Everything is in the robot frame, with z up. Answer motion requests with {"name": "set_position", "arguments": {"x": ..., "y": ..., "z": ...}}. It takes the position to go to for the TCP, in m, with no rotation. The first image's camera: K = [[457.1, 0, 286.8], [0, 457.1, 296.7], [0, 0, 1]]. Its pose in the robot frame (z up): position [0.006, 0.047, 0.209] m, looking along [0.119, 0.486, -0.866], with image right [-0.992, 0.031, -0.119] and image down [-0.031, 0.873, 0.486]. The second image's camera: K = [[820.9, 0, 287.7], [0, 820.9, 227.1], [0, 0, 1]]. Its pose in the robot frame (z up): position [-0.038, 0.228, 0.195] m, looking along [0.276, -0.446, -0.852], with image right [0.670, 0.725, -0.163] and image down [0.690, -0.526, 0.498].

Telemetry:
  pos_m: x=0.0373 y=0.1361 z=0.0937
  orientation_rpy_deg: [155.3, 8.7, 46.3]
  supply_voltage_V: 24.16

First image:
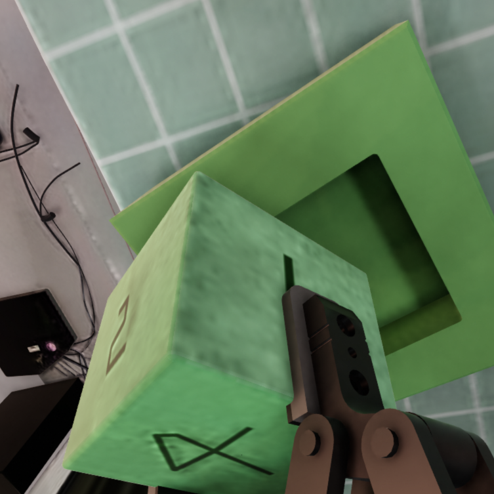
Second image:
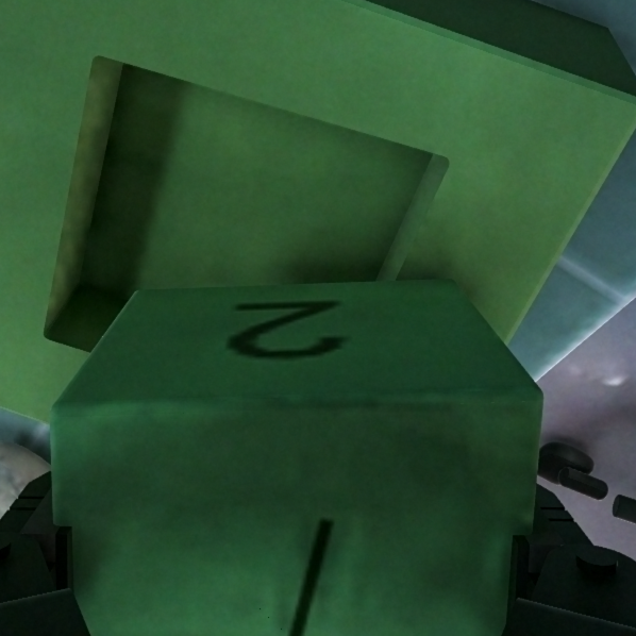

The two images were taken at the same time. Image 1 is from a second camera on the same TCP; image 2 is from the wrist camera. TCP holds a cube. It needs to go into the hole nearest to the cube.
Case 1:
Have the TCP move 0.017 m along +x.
{"name": "set_position", "arguments": {"x": 0.0543, "y": 0.1361, "z": 0.0937}}

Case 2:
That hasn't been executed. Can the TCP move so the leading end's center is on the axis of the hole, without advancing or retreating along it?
{"name": "set_position", "arguments": {"x": 0.0004, "y": 0.1458, "z": 0.0937}}
